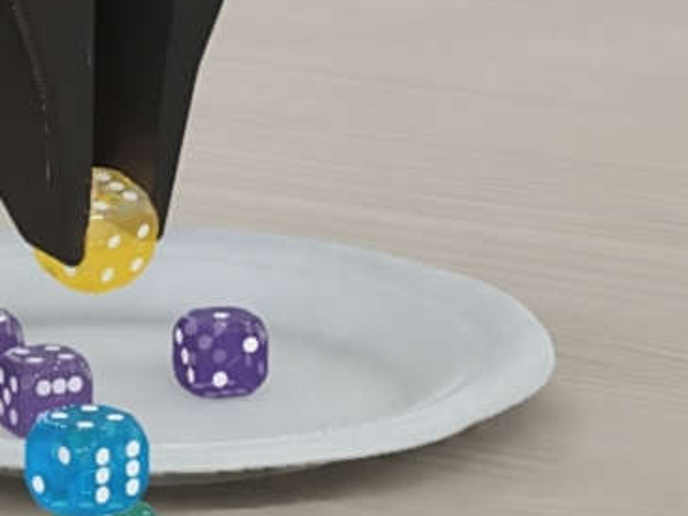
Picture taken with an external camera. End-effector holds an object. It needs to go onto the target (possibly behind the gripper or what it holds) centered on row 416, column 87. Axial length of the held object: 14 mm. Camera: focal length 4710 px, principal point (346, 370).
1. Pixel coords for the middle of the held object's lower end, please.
(87, 269)
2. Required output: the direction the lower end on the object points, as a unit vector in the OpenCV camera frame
[-0.19, 0.82, 0.54]
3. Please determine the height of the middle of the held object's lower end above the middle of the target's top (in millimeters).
20
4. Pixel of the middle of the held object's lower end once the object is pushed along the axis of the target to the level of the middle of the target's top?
(85, 395)
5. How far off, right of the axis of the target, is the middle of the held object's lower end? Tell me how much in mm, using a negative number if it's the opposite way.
0
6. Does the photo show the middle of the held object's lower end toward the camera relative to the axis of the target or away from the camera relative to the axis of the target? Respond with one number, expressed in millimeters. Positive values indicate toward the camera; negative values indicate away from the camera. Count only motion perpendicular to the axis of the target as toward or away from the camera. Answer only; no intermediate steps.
-11
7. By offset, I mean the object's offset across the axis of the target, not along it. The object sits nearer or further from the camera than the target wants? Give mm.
Further, 11 mm.
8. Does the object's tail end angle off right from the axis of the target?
Yes
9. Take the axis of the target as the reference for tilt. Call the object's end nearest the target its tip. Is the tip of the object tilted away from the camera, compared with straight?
Yes
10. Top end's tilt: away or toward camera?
toward
